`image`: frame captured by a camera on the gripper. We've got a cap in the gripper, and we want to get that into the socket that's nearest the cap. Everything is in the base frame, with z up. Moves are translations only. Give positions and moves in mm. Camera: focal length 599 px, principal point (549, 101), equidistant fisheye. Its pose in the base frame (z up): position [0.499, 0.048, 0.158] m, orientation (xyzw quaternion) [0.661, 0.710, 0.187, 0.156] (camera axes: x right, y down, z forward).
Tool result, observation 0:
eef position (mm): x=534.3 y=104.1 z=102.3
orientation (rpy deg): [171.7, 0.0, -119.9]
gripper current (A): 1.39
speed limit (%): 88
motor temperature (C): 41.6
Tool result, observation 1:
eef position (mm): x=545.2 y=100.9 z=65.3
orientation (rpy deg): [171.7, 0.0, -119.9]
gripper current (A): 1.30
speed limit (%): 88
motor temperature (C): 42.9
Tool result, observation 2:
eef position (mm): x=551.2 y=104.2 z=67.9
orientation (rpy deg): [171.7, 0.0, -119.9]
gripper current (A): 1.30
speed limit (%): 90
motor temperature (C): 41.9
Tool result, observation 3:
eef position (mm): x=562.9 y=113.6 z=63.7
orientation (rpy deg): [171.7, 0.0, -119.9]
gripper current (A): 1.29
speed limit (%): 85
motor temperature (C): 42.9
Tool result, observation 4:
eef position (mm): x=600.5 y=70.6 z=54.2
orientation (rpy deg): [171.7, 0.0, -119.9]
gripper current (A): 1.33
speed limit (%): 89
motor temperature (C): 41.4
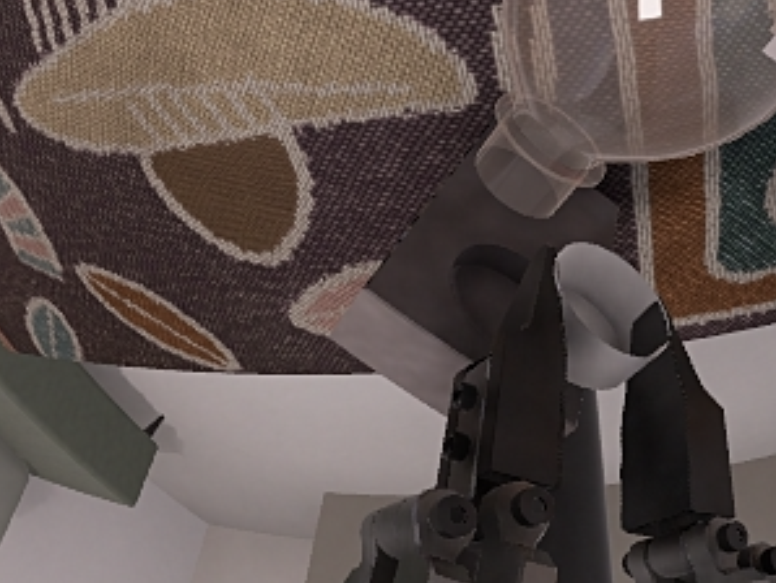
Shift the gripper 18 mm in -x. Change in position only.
x=-18.0 y=0.0 z=0.0

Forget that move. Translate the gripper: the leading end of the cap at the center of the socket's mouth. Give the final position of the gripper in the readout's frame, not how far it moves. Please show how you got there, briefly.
Now at x=600.5 y=70.6 z=54.2
Move by x=-0.4 y=-14.5 z=-10.9
x: 600.5 - 0.4 = 600.1
y: 70.6 - 14.5 = 56.1
z: 54.2 - 10.9 = 43.3
Answer: x=600.1 y=56.1 z=43.3

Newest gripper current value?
1.33 A
